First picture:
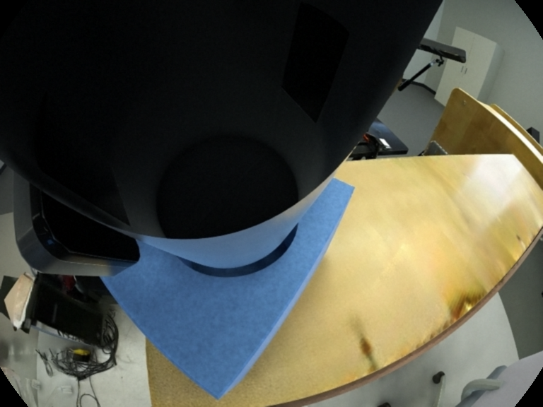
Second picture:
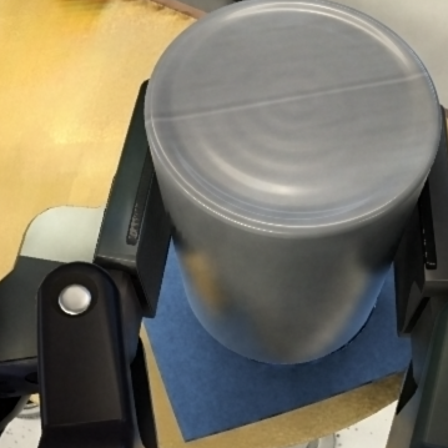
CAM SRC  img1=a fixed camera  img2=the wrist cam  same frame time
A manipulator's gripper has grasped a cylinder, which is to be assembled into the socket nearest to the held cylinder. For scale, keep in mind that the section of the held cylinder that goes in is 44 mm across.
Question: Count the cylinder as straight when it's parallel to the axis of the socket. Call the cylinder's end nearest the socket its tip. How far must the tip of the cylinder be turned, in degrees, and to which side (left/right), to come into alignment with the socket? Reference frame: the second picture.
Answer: 9 degrees, right
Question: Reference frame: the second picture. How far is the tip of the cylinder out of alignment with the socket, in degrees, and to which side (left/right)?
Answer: 9 degrees, left
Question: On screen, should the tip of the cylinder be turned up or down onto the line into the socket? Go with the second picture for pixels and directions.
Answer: up
